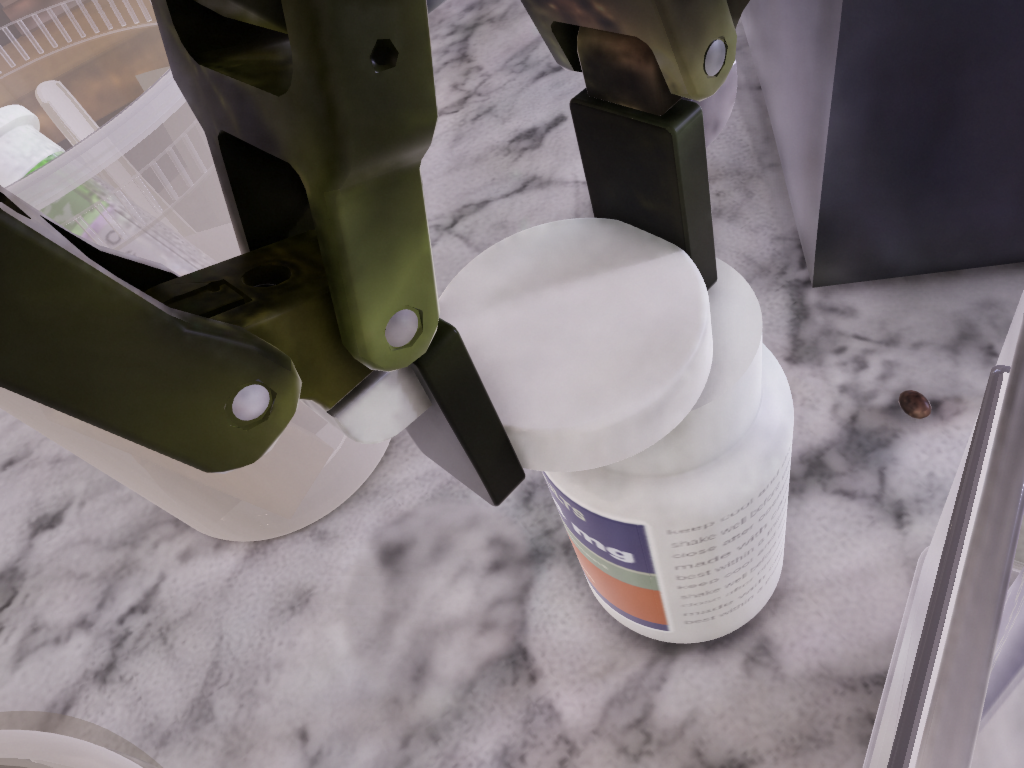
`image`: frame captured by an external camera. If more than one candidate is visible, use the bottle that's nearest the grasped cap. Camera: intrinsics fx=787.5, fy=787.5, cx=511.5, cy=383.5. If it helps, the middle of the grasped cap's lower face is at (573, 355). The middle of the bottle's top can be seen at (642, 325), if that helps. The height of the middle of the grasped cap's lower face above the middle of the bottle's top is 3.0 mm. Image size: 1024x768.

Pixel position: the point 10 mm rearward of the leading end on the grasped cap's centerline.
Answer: (562, 317)

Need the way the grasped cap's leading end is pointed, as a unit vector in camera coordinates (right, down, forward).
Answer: [0.24, 0.60, 0.77]

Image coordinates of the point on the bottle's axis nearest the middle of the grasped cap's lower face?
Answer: (641, 314)

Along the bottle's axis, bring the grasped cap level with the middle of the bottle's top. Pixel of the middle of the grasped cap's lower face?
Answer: (576, 366)

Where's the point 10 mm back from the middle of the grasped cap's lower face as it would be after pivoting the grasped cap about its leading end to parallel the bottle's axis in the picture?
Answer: (562, 317)

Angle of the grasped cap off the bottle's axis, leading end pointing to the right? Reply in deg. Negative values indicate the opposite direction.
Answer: 1

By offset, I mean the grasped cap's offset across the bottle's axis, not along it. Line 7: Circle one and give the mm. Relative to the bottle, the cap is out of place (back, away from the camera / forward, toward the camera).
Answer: Forward, toward the camera, 5.9 mm

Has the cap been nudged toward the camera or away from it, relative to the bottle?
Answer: Toward it

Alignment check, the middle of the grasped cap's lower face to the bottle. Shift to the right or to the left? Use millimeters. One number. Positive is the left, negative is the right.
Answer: -12.9

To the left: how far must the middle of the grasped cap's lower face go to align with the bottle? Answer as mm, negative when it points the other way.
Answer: -12.9
